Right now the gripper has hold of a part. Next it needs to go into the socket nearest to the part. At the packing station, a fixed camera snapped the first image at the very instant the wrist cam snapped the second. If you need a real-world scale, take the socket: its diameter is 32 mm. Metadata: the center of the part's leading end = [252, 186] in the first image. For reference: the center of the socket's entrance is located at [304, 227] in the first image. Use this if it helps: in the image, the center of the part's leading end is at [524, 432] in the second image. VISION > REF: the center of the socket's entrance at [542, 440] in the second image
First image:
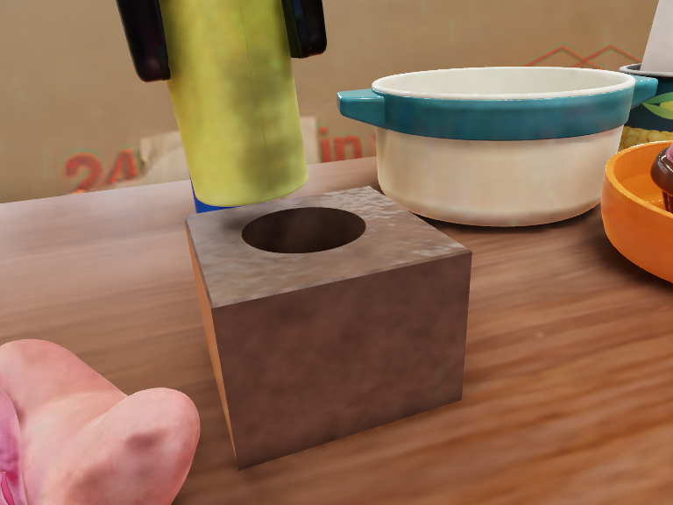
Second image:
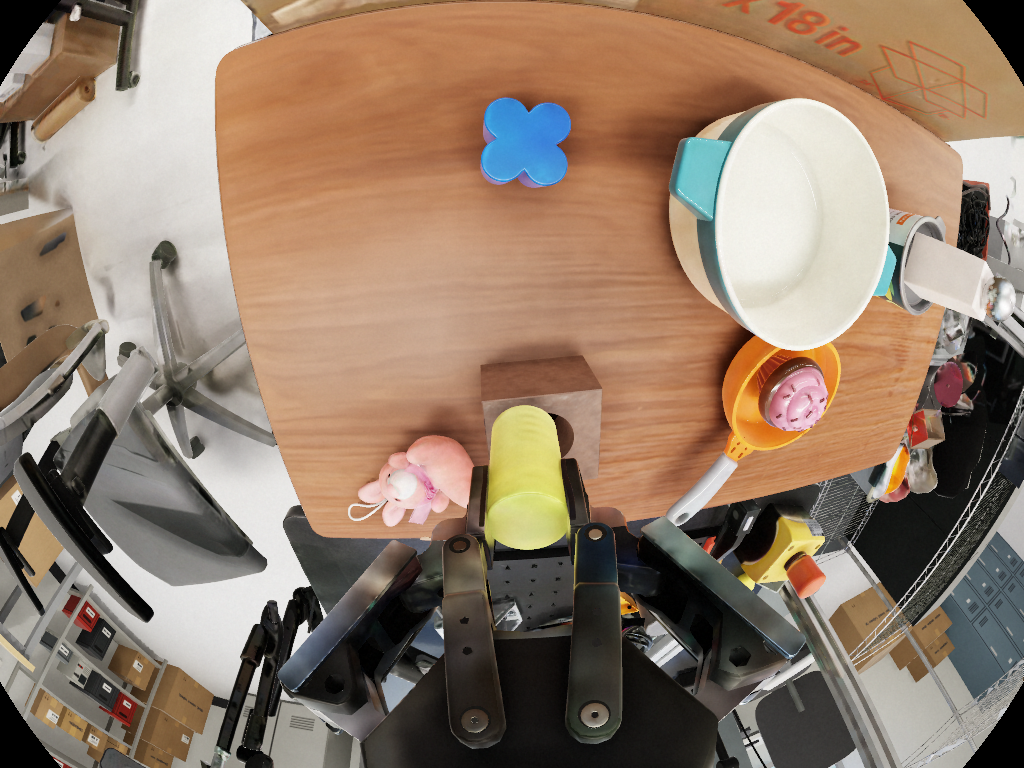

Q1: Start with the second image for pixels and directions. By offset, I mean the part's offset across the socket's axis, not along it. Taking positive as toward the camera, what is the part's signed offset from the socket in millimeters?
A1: +13.4 mm
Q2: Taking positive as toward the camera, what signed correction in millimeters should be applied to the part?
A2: -13.4 mm
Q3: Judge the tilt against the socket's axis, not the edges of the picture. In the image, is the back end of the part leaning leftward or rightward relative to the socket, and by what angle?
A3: Leftward, 4°
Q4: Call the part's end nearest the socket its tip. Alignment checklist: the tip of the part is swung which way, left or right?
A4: right
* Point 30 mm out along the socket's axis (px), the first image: [294, 108]
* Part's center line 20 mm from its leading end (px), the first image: [237, 110]
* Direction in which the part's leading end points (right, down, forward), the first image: [0.12, 0.89, 0.44]
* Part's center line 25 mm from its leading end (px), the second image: [525, 466]
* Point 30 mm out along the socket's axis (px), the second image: [552, 478]
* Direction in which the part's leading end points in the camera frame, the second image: [0.00, -0.46, 0.89]
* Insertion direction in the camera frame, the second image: [-0.08, -0.45, 0.89]
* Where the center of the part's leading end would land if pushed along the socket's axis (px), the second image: [522, 421]
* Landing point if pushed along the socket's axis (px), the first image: [256, 219]
